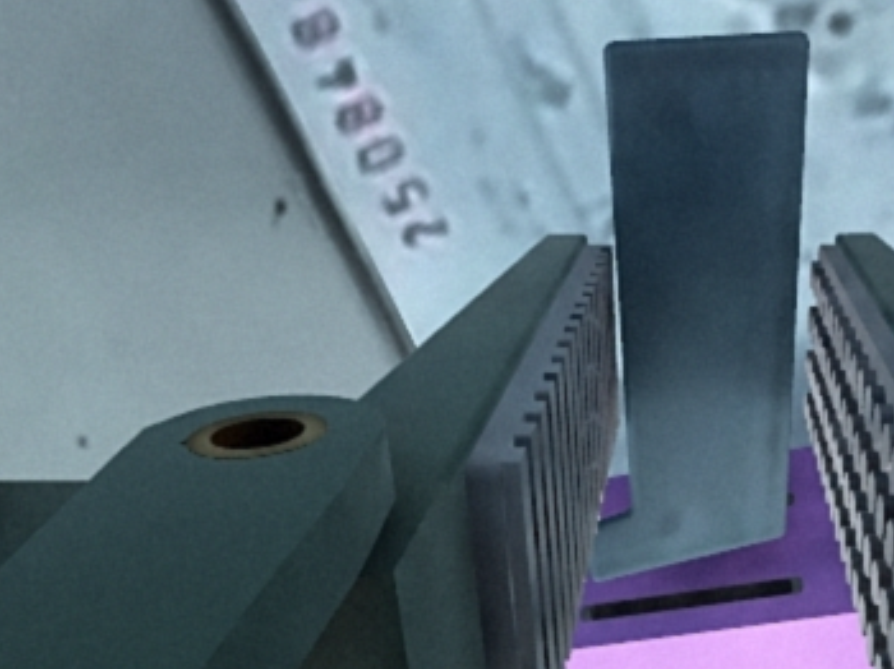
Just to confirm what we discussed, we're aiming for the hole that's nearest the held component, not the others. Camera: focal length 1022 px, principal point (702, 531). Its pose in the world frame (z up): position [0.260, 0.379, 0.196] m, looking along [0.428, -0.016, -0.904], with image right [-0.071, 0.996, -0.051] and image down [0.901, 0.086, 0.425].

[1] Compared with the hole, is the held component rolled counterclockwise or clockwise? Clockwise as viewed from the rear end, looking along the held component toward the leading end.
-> Counterclockwise
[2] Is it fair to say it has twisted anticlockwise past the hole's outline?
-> Yes
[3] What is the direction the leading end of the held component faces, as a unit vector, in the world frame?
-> [0.99, 0.03, -0.14]
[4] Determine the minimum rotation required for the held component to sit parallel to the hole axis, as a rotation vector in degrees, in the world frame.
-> [1, 14, 12]
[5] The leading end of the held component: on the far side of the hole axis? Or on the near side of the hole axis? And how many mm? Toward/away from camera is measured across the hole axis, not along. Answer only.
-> 2 mm to the near side
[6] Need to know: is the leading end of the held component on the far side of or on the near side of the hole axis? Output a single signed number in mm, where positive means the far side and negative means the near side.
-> -2
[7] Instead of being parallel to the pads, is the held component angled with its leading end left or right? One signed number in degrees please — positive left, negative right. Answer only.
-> 2
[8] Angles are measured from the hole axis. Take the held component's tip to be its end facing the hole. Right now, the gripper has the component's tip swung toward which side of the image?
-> Left
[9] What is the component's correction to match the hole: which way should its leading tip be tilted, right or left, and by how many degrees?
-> Right, 16 degrees
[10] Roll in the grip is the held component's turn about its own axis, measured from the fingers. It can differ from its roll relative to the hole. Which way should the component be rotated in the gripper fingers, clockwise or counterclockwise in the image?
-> Clockwise
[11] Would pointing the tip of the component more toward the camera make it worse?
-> Yes
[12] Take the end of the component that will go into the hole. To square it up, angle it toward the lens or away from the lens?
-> Away from the lens
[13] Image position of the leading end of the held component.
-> (690, 558)
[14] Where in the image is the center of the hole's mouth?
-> (690, 599)
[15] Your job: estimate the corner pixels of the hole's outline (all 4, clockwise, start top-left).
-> (591, 605), (791, 577), (793, 593), (589, 620)
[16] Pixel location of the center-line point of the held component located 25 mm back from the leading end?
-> (695, 392)
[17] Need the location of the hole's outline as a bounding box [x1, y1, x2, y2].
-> [589, 577, 793, 620]
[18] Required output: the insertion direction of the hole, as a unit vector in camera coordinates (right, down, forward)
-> [0.19, 0.68, 0.71]
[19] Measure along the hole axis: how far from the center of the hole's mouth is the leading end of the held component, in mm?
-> 11 mm
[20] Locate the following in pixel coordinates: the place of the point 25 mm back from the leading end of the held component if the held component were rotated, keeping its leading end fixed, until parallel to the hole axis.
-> (647, 420)
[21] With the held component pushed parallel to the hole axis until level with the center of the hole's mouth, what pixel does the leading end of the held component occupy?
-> (705, 607)
